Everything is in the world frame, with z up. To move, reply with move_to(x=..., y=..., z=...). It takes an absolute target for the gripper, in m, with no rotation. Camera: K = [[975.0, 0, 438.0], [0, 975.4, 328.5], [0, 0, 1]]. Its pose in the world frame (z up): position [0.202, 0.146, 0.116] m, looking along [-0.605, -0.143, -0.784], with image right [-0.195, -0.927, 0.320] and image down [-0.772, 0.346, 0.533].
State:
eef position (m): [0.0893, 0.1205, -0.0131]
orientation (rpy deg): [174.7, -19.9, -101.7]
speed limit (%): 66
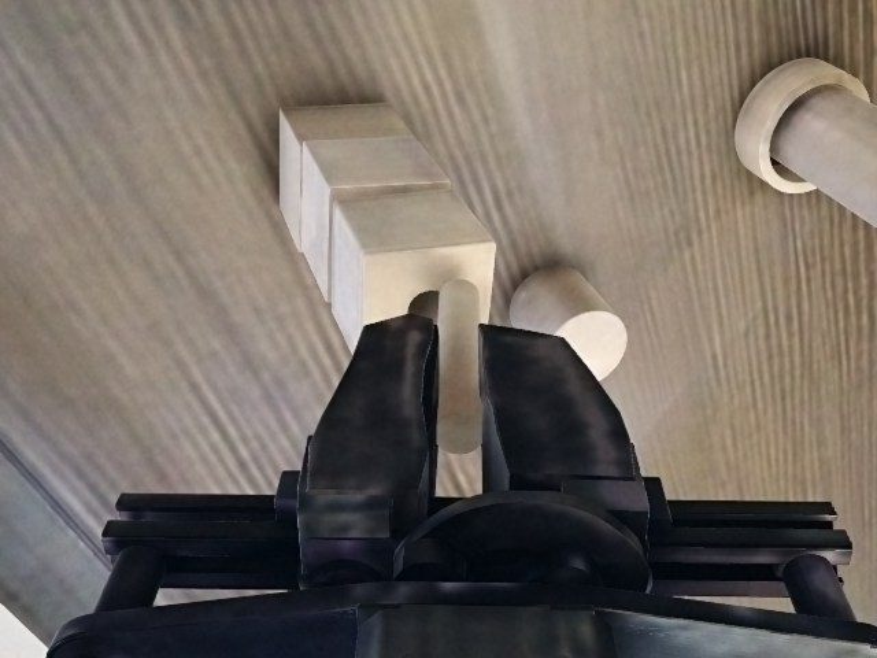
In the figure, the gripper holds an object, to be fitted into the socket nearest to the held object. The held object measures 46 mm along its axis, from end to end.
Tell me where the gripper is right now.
[0.0893, 0.1205, -0.0131]
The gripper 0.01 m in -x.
move_to(x=0.0793, y=0.1205, z=-0.0131)
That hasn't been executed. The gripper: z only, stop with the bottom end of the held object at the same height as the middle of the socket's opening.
move_to(x=0.0893, y=0.1205, z=-0.0187)
